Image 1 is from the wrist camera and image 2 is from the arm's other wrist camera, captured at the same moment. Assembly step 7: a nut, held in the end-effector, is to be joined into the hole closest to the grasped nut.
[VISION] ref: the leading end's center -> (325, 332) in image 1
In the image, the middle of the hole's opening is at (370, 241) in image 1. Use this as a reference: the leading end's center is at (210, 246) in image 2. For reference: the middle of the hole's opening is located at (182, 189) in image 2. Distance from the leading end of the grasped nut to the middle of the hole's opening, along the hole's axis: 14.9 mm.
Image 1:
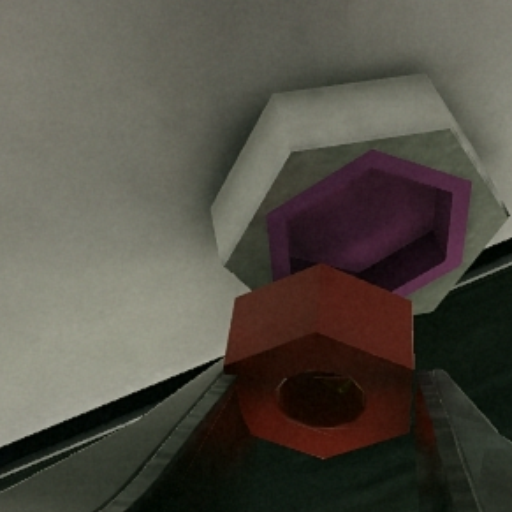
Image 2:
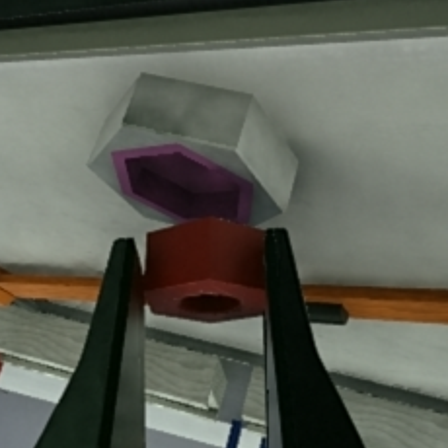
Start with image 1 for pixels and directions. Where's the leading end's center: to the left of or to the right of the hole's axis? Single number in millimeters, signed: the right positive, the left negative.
-12
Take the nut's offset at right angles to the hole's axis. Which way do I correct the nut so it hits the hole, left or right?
right
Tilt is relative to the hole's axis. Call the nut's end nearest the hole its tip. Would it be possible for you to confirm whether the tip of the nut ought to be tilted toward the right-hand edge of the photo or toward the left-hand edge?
It ought to be tilted toward the left-hand edge.
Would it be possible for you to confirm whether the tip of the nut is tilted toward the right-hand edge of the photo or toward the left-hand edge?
It is tilted toward the right-hand edge.
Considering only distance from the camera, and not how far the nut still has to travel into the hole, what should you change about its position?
Move it closer to the camera
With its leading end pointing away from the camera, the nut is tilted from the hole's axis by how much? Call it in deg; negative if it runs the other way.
4
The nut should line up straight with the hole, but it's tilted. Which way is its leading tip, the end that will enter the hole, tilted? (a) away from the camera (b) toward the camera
a
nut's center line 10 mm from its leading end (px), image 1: (321, 380)
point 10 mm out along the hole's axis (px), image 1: (384, 282)
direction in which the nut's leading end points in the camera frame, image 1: [0.02, -0.73, 0.69]
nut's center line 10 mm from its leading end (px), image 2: (210, 287)
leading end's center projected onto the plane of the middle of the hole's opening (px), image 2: (227, 191)
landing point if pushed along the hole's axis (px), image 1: (307, 268)
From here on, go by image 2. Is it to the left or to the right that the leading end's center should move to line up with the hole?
left
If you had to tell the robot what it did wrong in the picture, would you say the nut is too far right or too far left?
I'd say it's too far right.
